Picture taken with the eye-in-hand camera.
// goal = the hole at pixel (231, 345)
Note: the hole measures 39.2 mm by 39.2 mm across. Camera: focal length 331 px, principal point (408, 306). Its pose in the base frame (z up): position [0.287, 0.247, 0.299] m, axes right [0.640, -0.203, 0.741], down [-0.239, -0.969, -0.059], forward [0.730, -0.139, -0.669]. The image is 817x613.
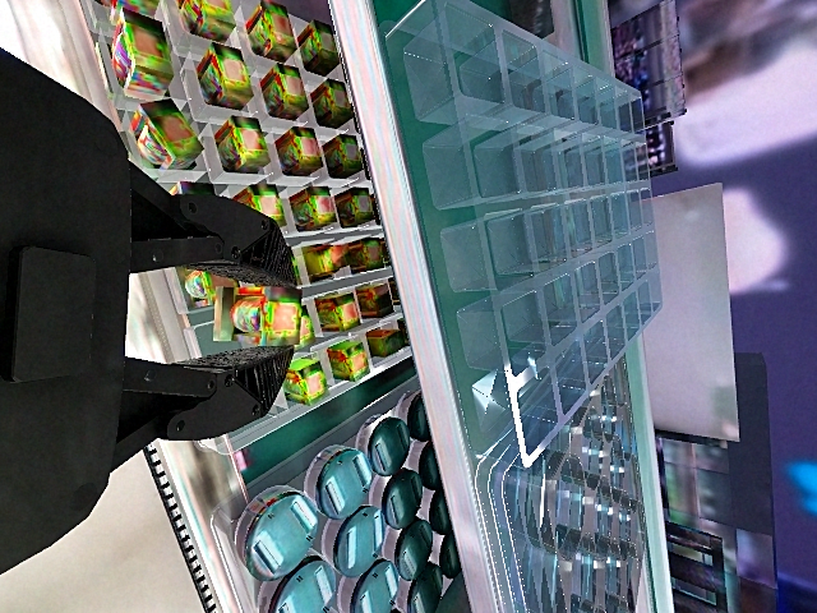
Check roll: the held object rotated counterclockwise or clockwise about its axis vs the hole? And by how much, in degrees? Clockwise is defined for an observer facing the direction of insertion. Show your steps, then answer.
Across its leading end, its midline runs from (239, 333) to (241, 294)
Matched to the hole, that would run from (244, 332) to (235, 294)
So it's rolled about 16° clockwise
Answer: 16 deg clockwise
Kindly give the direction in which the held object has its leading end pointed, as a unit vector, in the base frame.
[-0.06, 0.09, -0.99]
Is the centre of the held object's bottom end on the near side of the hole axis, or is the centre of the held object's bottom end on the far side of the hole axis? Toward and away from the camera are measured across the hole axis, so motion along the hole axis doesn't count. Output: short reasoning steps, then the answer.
Leading end at (240, 313), hole at (231, 345)
Gap along the axis ≈ 36.2 mm
Pushed straight in, it lands at (219, 316)
Its miss has a component of 11.4 px to the near side
Scale that way ≈ 1.48 px/mm
Offset = 11.4 / 1.48 = 7.7 mm
Answer: Near side
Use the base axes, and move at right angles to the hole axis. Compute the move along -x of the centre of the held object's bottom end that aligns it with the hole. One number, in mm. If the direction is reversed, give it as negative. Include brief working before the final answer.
Move toward the bottom of the picture ≈ 21.5 mm, along [-0.26, -0.96, 0.00]
Move to the far side ≈ 7.7 mm, along [0.96, -0.26, 0.00]
x: 21.5 × -0.26 + 7.7 × 0.96 = 1.8 mm
Answer: -1.8
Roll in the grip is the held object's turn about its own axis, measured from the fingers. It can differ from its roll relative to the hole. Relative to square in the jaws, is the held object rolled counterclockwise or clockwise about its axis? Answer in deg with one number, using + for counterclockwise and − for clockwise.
0
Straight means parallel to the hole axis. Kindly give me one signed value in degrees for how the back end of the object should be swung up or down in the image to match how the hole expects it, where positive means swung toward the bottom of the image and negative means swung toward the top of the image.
-4°
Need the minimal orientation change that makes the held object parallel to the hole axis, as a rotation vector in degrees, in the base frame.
[-5, -4, 0]
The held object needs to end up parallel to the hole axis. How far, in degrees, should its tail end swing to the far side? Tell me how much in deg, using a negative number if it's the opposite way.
-5
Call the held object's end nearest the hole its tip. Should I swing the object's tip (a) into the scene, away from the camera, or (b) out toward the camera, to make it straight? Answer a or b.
a
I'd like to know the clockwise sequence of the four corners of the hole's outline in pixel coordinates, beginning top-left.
(192, 326), (250, 311), (264, 361), (209, 382)
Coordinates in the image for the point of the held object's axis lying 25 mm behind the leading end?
(260, 315)
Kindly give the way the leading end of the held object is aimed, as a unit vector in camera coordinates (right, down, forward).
[-0.80, -0.02, 0.61]
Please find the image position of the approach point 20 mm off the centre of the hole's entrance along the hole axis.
(242, 345)
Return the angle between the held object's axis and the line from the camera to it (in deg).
26
